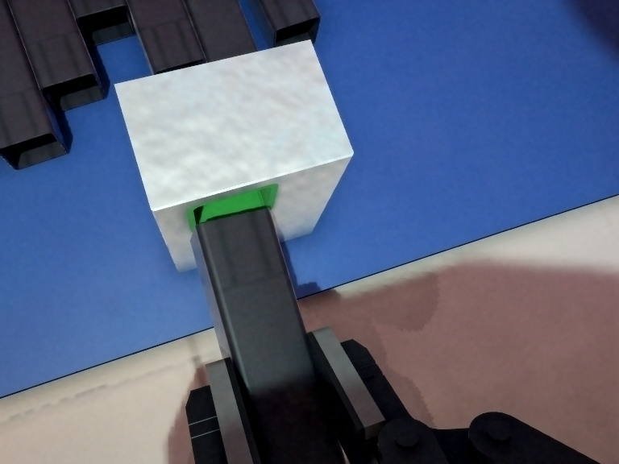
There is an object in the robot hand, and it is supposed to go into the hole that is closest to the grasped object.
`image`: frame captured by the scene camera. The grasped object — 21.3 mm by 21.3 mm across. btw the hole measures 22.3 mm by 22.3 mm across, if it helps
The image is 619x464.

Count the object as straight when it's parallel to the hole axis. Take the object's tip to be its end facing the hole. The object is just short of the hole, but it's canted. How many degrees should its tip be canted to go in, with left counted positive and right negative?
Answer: +2°
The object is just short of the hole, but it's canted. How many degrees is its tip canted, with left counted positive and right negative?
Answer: -2°
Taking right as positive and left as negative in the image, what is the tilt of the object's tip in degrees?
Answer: 2°
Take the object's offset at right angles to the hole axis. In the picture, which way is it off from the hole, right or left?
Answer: left
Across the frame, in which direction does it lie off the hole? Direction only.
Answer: left
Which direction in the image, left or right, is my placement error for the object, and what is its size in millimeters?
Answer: Left, 2.5 mm
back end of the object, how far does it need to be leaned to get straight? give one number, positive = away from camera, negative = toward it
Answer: -3°
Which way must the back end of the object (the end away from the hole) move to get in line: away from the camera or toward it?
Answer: Toward it
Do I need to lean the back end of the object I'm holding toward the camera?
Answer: Yes.
